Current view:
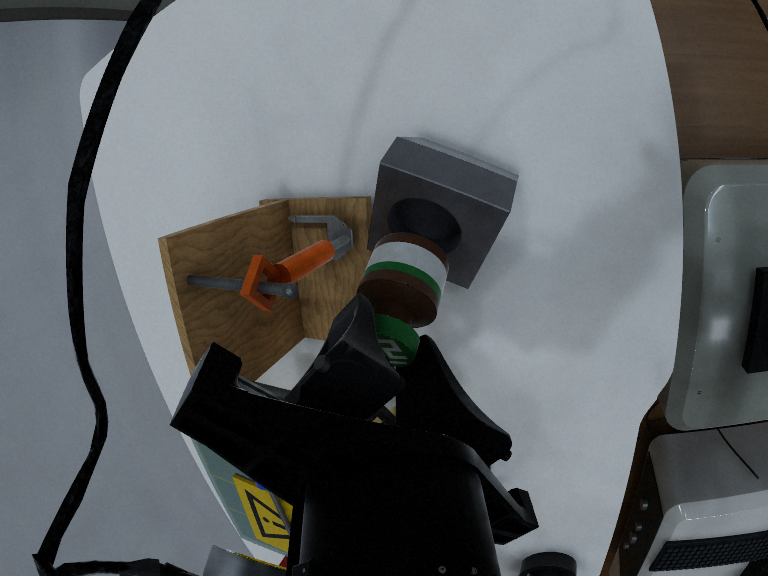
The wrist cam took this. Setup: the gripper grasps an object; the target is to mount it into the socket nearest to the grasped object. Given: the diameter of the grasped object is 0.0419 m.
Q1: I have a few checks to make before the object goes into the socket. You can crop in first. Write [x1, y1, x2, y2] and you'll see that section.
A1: [310, 170, 540, 400]
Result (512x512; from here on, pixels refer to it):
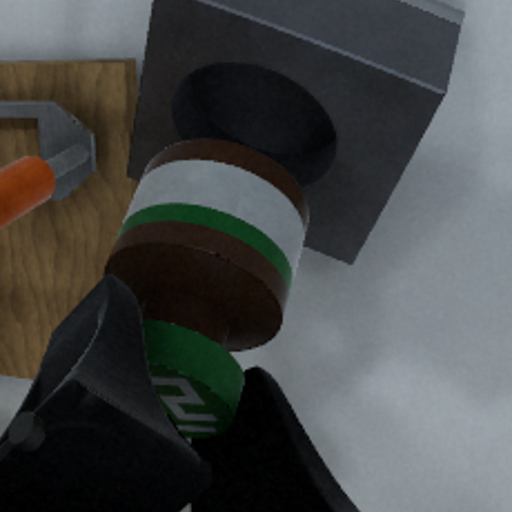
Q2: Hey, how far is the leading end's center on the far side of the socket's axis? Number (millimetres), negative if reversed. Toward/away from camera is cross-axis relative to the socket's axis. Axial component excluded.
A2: 4.1
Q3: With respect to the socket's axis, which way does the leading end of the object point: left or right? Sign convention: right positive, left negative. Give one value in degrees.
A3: -4
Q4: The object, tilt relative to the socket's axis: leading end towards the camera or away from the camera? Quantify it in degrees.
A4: 1 degree away
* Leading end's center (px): (226, 196)
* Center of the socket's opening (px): (252, 130)
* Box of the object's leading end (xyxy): [146, 135, 309, 248]
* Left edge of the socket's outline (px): (173, 95)
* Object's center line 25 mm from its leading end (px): (199, 277)
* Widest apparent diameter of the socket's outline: 174 px
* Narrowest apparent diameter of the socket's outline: 116 px
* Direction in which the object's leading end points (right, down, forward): [0.29, -0.79, 0.55]
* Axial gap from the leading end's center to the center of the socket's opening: 19.8 mm
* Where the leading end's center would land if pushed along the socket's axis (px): (251, 141)
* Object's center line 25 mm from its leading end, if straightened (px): (191, 275)
